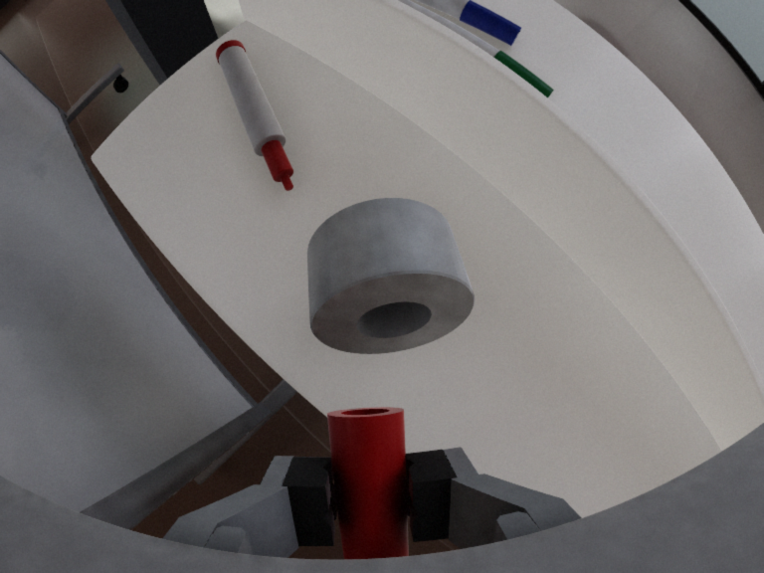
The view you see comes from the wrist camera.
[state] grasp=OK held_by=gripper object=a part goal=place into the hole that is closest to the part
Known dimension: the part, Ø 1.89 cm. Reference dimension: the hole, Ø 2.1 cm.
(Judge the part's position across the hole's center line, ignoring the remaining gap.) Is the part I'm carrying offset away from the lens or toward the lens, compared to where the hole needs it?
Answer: It's offset toward the lens.

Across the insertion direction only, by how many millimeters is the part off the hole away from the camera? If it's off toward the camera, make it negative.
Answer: -1.1 mm
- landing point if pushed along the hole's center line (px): [354, 326]
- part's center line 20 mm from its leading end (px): [370, 487]
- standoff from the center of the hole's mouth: 24.1 mm
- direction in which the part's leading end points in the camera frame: [-0.06, -0.97, 0.24]
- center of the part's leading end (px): [365, 411]

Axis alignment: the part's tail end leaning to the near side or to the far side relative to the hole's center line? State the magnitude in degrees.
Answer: 19.0 degrees to the far side

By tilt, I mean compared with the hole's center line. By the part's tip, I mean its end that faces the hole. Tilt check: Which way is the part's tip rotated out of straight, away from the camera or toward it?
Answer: The tip is rotated 19.0° toward the camera.
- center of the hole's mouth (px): [394, 321]
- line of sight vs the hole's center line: 63.5 degrees
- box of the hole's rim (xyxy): [356, 301, 431, 338]
